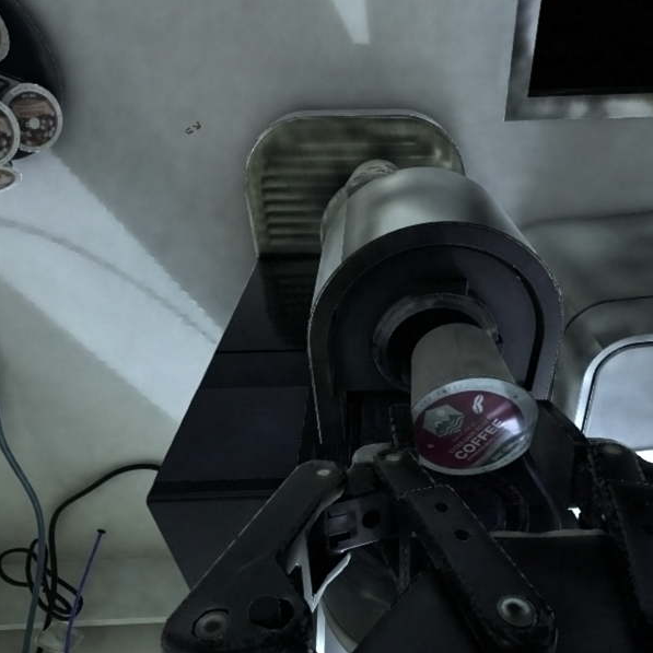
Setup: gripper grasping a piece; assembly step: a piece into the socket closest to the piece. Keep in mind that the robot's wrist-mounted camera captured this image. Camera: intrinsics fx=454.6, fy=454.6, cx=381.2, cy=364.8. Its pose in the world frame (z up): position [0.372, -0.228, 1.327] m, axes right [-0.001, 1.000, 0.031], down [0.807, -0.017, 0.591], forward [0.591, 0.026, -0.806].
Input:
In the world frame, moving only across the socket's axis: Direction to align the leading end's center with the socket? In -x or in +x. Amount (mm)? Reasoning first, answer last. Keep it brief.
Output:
Move right ≈ -6.8 mm, along [-0.28, 0.96, 0.00]
Move away from the camera ≈ 0.1 mm, along [0.96, 0.28, 0.00]
x: -6.8 × -0.28 + 0.1 × 0.96 = 2.0 mm
So: 2.0 mm +x

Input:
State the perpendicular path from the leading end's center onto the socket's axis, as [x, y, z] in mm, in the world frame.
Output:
[2.0, -6.5, 0.0]

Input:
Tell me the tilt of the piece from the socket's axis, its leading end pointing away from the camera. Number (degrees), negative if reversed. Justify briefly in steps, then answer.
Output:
If it were straight, the piece would be seen about 37° from end-on
It's seen about 38° from end-on
Its tail end leans 38 - 37 = 1° away from the camera, so its leading end points towards the camera
So: -1

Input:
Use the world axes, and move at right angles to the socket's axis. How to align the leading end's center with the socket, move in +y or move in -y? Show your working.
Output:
Move right ≈ -6.8 mm, along [-0.28, 0.96, 0.00]
Move away from the camera ≈ 0.1 mm, along [0.96, 0.28, 0.00]
y: -6.8 × 0.96 + 0.1 × 0.28 = -6.5 mm
So: -y

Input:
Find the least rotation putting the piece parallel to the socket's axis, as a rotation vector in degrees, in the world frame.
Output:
[-1, -1, 0]

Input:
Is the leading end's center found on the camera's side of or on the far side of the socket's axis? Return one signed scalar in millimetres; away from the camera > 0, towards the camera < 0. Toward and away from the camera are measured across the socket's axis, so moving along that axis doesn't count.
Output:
-0.1

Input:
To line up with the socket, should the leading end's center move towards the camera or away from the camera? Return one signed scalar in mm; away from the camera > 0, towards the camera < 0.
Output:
0.1
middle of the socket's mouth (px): (436, 352)
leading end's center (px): (453, 357)
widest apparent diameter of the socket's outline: 101 px
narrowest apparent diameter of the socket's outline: 82 px
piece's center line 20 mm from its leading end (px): (460, 387)
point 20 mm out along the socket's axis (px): (442, 379)
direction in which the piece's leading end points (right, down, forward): [-0.02, -0.61, 0.79]
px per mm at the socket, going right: 2.2
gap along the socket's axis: 7.6 mm
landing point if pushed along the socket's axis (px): (450, 348)
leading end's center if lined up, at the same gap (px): (438, 361)
